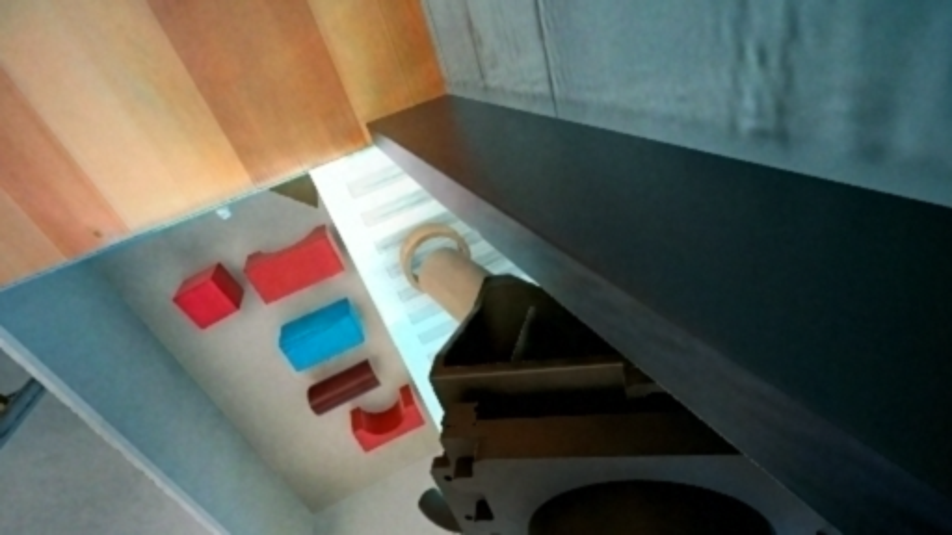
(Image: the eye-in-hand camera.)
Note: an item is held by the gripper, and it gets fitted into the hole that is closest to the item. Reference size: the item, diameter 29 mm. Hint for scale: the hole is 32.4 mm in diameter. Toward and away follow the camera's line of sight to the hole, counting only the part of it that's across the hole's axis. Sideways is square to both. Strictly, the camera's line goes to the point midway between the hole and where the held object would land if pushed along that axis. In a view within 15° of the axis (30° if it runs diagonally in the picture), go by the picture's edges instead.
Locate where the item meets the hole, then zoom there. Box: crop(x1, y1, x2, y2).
crop(370, 180, 560, 370)
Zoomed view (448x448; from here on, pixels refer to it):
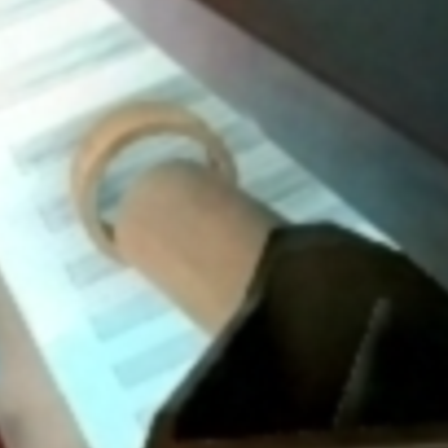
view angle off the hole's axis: 28°
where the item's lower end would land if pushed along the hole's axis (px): x=156, y=193
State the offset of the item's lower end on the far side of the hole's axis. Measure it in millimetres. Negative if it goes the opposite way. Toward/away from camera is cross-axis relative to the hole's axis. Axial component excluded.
-1.8
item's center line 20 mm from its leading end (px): x=212, y=249
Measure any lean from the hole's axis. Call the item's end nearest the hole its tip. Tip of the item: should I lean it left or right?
Right.
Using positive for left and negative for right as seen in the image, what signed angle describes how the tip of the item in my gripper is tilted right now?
12°
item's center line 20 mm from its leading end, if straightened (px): x=194, y=256
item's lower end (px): x=170, y=217
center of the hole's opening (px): x=162, y=198
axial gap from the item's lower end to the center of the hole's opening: 13.8 mm
